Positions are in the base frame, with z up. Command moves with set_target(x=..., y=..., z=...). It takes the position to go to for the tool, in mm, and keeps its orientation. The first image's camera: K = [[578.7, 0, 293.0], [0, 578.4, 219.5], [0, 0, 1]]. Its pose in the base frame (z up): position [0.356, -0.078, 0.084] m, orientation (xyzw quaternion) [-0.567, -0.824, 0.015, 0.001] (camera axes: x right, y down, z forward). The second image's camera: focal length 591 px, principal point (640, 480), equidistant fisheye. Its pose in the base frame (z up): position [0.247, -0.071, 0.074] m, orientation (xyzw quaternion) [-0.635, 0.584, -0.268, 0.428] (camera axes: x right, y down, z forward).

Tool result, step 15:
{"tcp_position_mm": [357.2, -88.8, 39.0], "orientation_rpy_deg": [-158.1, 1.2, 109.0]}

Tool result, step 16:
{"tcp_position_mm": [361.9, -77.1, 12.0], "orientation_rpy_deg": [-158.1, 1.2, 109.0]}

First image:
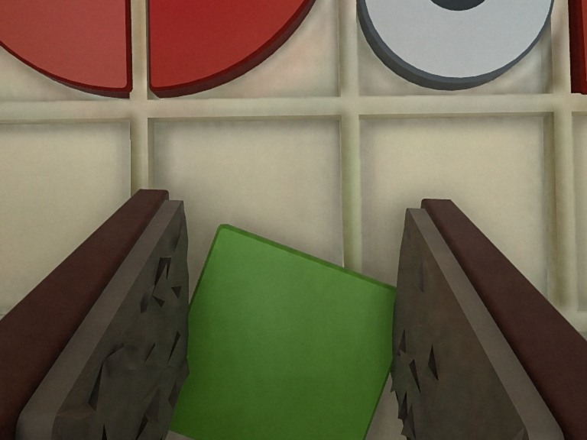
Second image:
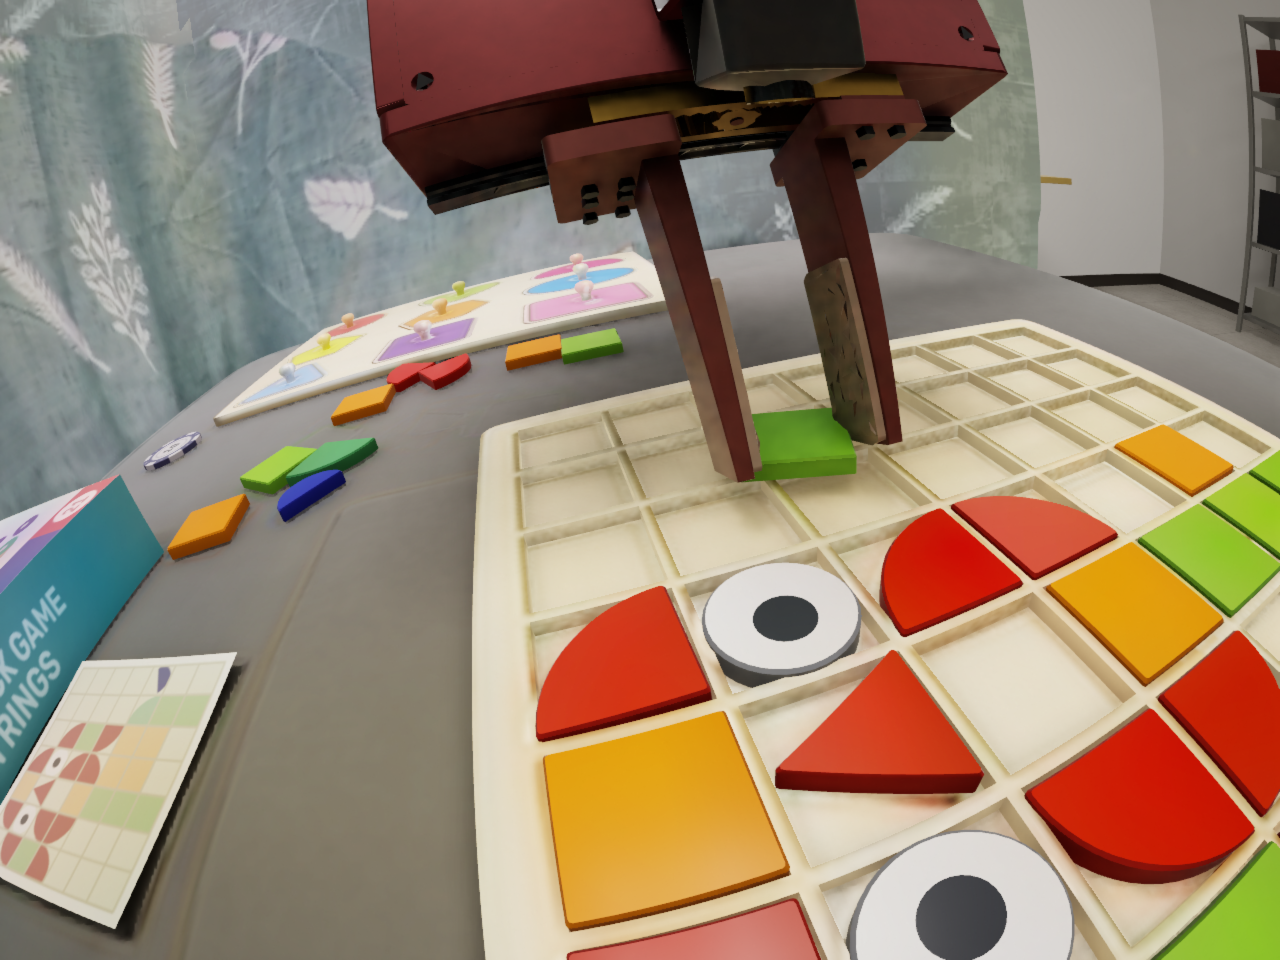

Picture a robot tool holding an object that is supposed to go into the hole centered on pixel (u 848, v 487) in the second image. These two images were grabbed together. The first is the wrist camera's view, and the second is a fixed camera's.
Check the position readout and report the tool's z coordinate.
12.0 mm
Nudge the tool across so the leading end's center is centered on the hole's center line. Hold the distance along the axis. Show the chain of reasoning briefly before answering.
Now at [361.9, -77.1, 12.0]
Move by [-14.8, -11.0, 0.0]
x: 361.9 - 14.8 = 347.1
y: -77.1 - 11.0 = -88.1
z: 12.0 + 0.0 = 12.0
Answer: set_target(x=347.1, y=-88.1, z=12.0)
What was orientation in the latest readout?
[-158.1, 1.2, 109.0]
